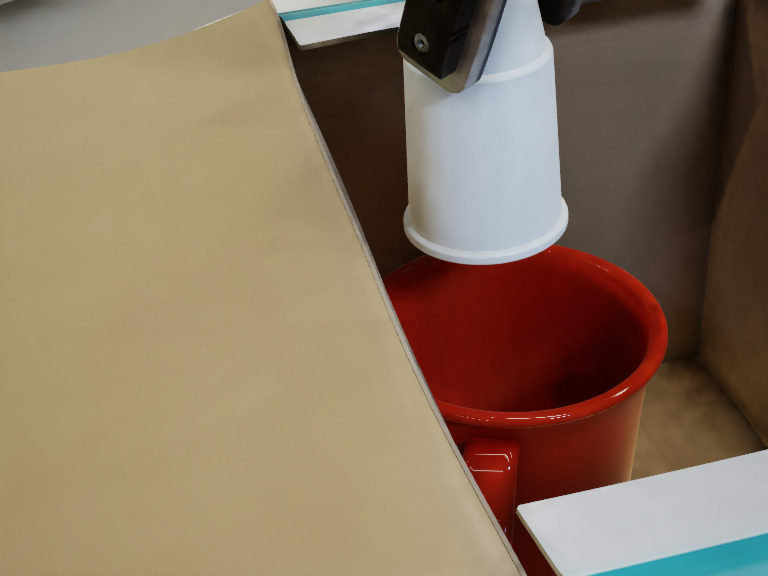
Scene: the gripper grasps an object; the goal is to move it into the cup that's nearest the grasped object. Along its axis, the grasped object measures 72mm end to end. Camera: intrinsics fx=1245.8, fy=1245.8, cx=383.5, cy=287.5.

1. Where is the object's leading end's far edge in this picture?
(486,183)

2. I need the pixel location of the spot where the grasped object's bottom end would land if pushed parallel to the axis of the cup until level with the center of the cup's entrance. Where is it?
(486,314)

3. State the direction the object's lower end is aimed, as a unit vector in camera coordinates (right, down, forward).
[0.08, 0.83, 0.56]

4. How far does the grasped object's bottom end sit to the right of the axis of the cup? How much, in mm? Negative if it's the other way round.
-6.7

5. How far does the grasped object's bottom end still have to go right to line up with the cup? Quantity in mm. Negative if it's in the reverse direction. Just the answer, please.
6.7

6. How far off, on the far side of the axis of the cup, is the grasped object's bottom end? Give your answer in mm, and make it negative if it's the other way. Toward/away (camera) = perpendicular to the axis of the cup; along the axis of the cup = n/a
2.7

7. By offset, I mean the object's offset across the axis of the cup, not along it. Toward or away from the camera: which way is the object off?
Away from the camera

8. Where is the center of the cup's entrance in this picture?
(509,320)

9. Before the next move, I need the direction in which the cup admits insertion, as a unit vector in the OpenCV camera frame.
[0.05, 0.83, 0.55]

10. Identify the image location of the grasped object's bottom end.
(485,224)

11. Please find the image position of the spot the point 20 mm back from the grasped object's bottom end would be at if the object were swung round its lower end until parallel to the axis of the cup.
(485,160)

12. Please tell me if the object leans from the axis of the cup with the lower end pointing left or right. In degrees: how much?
1.9 deg right

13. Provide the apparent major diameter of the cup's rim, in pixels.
285

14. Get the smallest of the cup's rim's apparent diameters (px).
163

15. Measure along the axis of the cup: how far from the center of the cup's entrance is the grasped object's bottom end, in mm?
30.9 mm

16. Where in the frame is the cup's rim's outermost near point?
(510,411)
